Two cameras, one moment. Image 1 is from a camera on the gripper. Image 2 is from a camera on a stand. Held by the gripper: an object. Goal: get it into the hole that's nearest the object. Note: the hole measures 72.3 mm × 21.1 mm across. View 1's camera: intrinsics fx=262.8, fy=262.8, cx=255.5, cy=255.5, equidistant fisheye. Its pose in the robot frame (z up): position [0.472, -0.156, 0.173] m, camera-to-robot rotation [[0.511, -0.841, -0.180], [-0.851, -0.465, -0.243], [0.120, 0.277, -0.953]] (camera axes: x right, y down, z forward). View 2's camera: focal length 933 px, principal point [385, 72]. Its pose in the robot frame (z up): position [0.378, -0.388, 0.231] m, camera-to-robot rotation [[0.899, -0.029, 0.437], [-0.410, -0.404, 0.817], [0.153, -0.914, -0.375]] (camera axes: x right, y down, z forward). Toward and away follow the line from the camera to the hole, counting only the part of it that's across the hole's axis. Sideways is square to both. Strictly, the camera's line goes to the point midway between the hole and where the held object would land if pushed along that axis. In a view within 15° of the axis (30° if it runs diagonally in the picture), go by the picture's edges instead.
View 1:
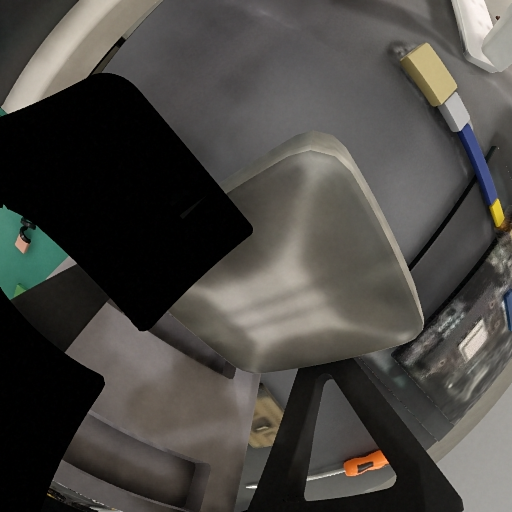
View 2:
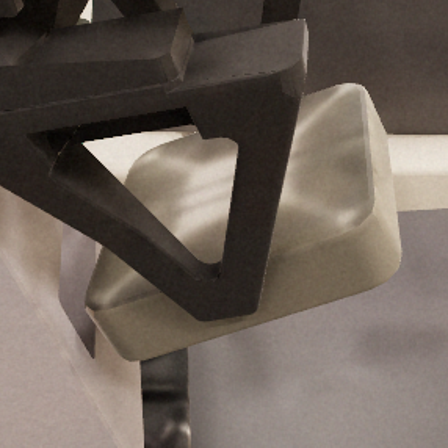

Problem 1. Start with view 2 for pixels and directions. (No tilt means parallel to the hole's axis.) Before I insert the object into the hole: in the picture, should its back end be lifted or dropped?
Lifted
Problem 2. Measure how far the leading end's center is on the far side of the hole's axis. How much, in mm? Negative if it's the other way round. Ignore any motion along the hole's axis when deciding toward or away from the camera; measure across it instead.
-4.5
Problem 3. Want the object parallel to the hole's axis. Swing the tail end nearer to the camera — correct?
No
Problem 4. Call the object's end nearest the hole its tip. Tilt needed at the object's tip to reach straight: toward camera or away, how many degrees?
Toward, 15°
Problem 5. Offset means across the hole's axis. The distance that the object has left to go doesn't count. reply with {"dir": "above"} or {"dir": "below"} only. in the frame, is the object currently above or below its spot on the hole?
{"dir": "below"}
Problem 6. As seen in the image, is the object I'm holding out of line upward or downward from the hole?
downward
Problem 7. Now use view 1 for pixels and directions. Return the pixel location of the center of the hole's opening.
[170, 319]
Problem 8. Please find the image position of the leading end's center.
[197, 313]
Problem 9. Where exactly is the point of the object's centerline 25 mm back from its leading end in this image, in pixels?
[245, 297]
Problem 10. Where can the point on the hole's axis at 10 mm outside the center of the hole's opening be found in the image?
[180, 309]
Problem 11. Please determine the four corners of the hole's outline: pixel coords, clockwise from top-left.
[113, 254], [242, 343], [233, 380], [85, 285]
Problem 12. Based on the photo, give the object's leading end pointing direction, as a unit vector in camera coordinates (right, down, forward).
[-0.78, 0.36, 0.52]
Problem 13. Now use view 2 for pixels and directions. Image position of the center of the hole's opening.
[79, 247]
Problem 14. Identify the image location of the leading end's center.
[123, 250]
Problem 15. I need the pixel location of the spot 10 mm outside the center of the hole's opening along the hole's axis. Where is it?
[114, 233]
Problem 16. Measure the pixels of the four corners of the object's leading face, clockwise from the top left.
[130, 158], [159, 206], [115, 360], [77, 308]
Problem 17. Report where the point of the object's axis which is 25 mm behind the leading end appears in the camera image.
[207, 223]
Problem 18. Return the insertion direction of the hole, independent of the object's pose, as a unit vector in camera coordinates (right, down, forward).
[-0.93, 0.36, -0.12]
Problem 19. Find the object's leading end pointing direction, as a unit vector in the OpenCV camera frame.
[-0.94, 0.32, 0.14]
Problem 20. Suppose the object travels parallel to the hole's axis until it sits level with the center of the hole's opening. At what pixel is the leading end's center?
[82, 266]
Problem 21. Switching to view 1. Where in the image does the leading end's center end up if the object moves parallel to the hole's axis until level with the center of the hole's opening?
[184, 324]
